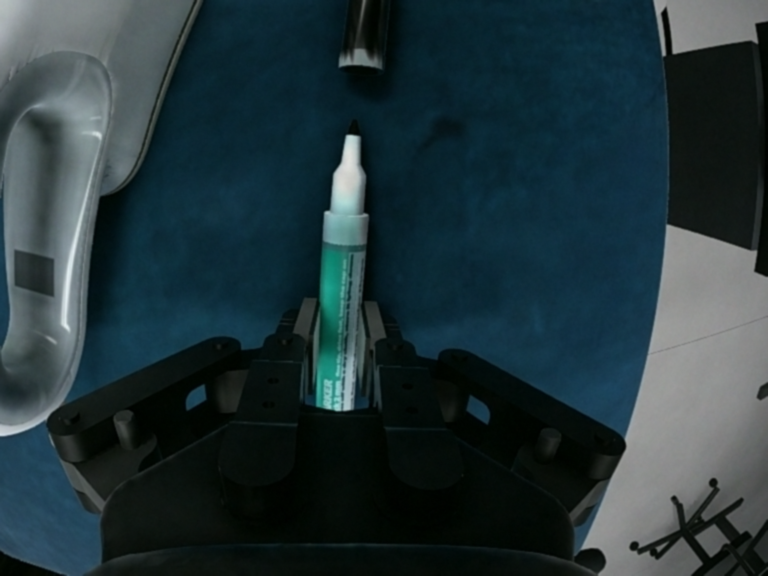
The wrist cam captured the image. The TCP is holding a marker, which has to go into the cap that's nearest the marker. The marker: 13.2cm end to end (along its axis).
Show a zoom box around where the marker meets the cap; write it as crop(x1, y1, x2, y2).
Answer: crop(220, 30, 390, 200)
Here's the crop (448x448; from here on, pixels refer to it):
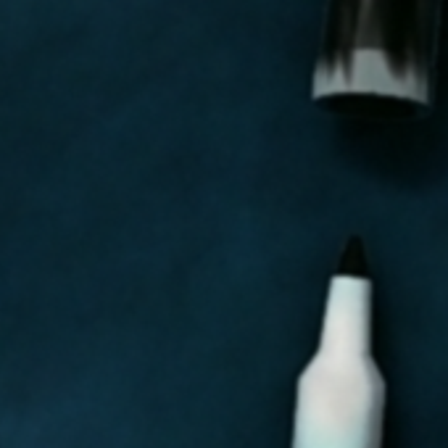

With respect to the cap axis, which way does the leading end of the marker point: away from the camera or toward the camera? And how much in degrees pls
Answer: away, 1°

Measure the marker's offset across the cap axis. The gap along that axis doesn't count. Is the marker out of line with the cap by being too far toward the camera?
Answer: No

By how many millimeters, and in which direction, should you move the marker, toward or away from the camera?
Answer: 2.3 mm toward the camera

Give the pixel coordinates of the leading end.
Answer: (355, 236)

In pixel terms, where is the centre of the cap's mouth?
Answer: (371, 107)

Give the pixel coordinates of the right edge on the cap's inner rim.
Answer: (418, 112)

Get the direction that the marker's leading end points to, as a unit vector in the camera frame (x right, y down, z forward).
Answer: [0.09, -0.95, -0.29]

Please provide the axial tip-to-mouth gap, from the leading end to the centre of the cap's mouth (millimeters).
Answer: 17.7 mm

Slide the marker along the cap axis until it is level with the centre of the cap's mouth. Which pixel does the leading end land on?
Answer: (368, 111)

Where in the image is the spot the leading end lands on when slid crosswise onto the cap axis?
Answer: (358, 234)

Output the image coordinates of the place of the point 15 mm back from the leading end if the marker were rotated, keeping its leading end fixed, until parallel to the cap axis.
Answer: (345, 345)
